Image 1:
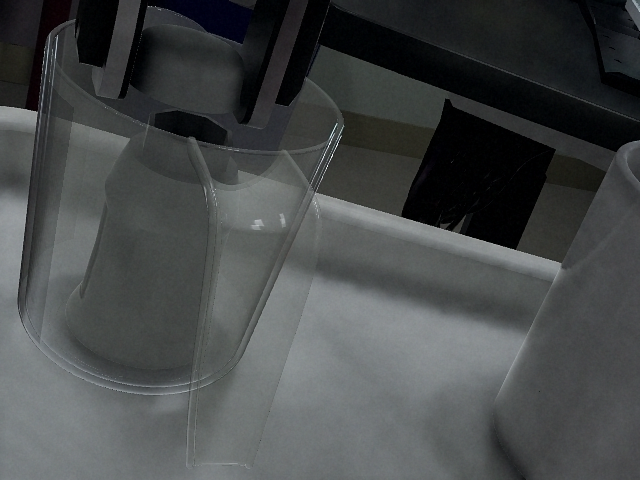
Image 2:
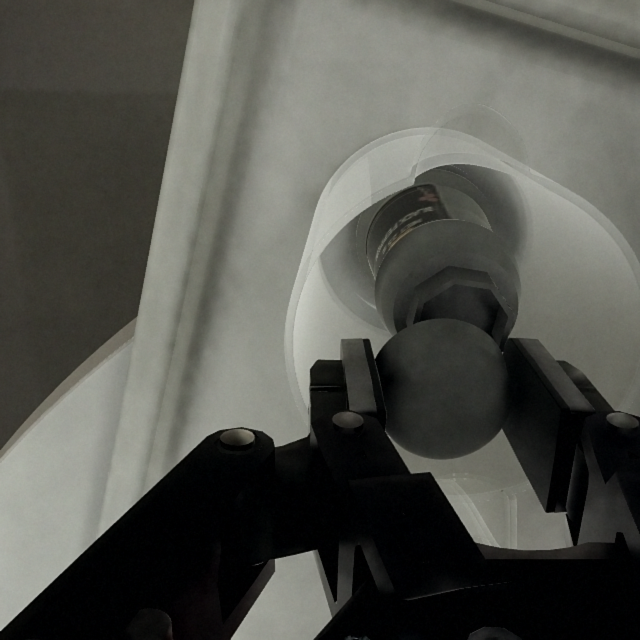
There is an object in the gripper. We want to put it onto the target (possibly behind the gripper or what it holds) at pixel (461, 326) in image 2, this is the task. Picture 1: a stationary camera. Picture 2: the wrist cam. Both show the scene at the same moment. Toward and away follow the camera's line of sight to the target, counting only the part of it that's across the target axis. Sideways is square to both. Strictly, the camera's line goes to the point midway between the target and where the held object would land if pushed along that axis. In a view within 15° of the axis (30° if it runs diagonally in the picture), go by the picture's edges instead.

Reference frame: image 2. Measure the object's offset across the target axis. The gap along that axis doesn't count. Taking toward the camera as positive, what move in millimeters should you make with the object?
4.0 mm

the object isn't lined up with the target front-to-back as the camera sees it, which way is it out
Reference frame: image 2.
back, away from the camera

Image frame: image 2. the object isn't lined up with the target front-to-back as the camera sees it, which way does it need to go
forward, toward the camera

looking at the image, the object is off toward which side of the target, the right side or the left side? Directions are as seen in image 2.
the left side

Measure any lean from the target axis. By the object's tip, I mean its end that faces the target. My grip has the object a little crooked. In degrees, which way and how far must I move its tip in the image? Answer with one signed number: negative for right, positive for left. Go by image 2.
-2°
